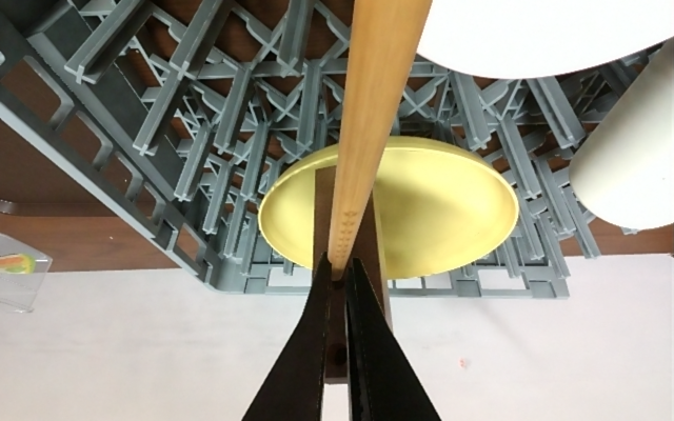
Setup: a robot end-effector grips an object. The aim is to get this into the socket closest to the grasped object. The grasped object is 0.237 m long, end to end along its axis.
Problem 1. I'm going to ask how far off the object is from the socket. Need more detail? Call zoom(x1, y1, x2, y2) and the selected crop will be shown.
zoom(270, 210, 380, 320)
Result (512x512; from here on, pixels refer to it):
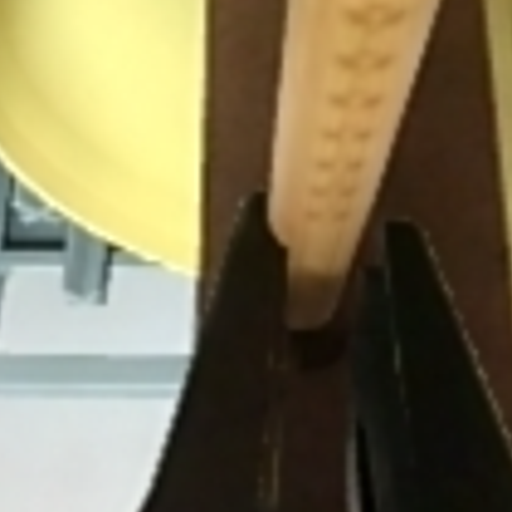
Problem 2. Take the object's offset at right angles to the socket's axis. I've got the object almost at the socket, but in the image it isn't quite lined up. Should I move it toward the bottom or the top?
top
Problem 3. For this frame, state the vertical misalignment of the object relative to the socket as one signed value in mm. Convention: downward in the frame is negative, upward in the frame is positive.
-3 mm
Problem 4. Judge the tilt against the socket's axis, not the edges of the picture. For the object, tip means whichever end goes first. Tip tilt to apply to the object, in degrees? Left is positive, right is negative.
-18°
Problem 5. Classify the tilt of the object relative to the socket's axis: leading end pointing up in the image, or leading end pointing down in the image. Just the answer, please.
Up
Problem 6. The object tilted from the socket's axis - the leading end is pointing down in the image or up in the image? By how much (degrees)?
9 deg up
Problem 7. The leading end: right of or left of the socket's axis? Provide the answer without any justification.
Right
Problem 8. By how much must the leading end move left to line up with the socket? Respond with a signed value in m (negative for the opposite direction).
0.004
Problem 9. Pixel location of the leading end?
[298, 294]
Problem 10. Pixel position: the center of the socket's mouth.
[309, 330]
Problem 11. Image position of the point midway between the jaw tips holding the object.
[311, 249]
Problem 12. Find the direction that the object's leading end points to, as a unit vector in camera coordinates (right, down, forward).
[-0.06, 0.42, 0.91]
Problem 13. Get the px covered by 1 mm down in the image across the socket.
8.9
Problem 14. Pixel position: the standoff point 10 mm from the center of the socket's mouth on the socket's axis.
[283, 295]
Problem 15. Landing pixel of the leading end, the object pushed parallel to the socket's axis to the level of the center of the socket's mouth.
[343, 356]
